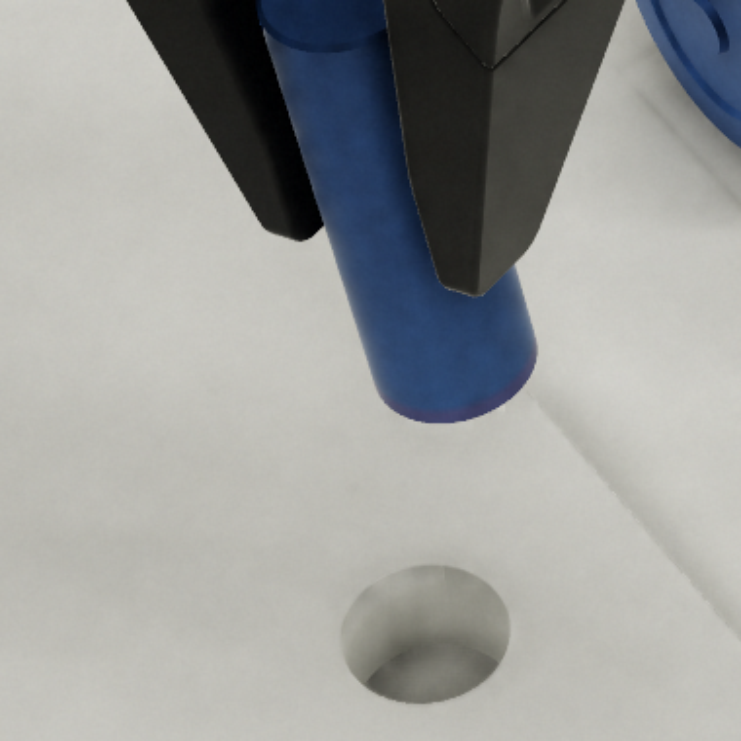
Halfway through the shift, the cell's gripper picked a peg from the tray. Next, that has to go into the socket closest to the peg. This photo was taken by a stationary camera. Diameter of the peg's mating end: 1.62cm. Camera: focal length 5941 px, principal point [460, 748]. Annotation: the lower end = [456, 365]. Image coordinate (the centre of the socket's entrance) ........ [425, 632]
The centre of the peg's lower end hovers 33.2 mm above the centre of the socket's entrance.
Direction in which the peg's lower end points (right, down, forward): [0.21, 0.63, 0.75]
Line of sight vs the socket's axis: 36°
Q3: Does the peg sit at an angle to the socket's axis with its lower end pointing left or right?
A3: Right
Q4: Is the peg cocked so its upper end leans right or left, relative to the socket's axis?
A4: Left
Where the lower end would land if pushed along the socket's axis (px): [486, 570]
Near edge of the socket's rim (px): [435, 701]
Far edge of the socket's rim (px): [414, 564]
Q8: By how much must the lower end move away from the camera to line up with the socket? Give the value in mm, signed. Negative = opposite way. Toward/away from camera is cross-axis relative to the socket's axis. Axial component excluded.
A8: -6
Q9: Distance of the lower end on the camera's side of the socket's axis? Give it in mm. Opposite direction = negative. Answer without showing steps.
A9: -6
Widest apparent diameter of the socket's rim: 169 px
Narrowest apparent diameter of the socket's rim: 137 px
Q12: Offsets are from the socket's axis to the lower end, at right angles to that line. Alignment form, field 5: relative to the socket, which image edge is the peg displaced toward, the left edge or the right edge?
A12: Right edge
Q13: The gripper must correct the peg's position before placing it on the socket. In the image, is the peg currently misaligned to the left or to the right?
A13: To the right
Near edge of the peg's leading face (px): [465, 425]
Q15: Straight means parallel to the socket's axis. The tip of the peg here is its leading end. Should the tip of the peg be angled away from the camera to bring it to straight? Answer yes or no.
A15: yes
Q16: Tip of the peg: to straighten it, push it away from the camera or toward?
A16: Away
